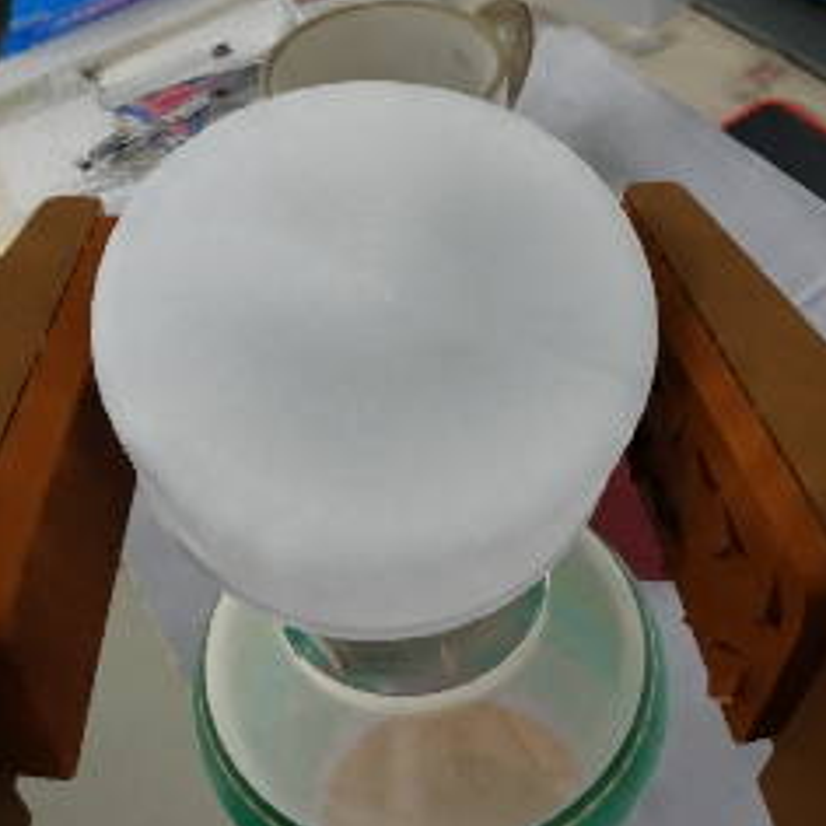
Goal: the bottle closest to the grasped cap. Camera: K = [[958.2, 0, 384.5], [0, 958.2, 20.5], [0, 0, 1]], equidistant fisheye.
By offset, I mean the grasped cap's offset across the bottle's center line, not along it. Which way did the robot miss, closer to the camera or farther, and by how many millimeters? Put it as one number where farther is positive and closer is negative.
-4.4 mm
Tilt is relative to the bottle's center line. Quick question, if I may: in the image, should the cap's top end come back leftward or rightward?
It should come back 4° leftward.
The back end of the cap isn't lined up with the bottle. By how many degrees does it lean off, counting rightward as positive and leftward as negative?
+4°
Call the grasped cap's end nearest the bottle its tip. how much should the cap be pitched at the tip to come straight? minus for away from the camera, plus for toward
+12°
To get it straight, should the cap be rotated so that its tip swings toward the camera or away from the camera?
Toward the camera
